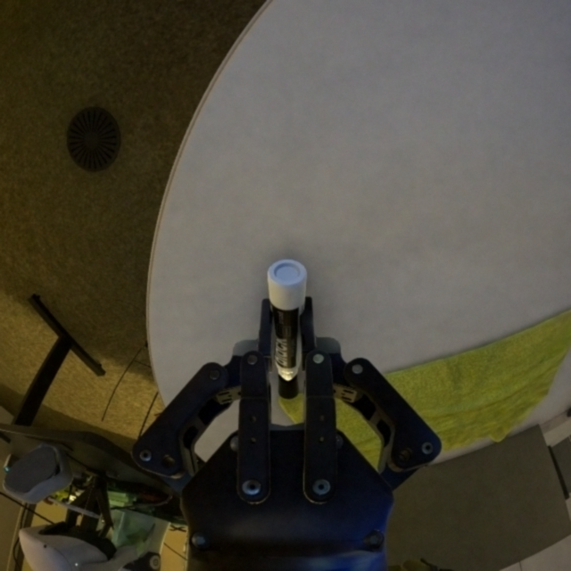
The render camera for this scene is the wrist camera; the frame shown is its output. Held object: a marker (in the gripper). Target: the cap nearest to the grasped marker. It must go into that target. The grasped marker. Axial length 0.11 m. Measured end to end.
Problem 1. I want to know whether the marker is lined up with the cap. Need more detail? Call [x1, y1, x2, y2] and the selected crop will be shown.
[250, 300, 350, 400]
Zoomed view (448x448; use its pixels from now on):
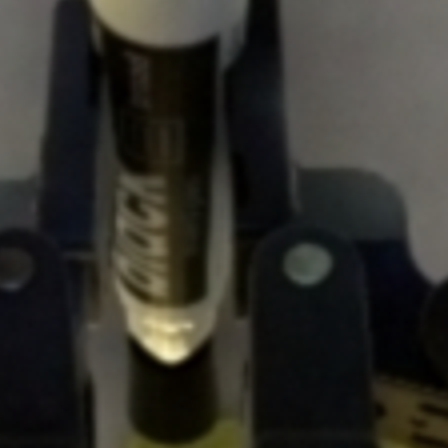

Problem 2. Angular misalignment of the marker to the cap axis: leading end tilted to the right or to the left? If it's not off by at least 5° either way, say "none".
none

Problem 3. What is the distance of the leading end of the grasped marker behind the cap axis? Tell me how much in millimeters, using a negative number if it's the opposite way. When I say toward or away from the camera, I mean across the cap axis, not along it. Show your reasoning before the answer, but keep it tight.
Leading end at (171, 339), cap at (170, 339)
Gap along the axis ≈ 5.7 mm
Pushed straight in, it lands at (172, 358)
Its miss has a component of 18.9 px toward the viewer
Scale that way ≈ 4.63 px/mm
Offset = 18.9 / 4.63 = 4.1 mm
=> -4.1

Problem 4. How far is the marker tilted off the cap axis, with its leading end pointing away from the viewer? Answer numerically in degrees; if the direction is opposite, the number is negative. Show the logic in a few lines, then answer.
If it were straight, the marker would be seen about 35° from end-on
It's seen about 26° from end-on
Its rear end leans 35 - 26 = 9° toward the viewer, so its leading end points away from the viewer
=> 9

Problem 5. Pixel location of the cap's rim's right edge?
(212, 337)

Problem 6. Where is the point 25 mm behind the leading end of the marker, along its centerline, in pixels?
(170, 270)

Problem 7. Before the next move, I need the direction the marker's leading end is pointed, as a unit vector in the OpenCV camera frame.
[0.01, 0.69, 0.73]

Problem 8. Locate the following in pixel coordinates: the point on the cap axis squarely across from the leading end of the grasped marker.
(169, 320)

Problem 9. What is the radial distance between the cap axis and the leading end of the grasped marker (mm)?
4.1
